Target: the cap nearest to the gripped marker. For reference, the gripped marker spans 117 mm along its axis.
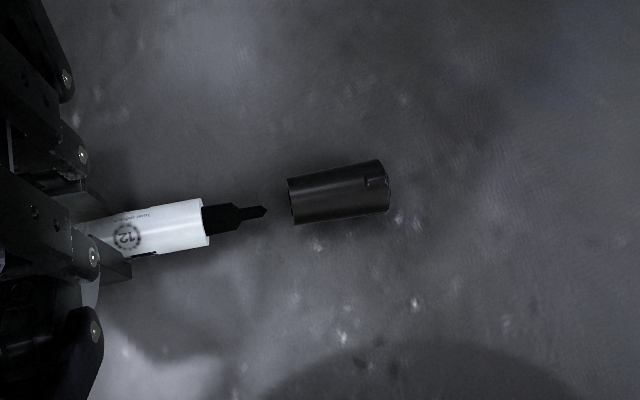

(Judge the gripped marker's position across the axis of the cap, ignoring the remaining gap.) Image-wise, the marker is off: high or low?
Low
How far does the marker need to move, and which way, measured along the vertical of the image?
1 mm toward the top
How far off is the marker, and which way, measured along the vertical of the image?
1 mm toward the bottom
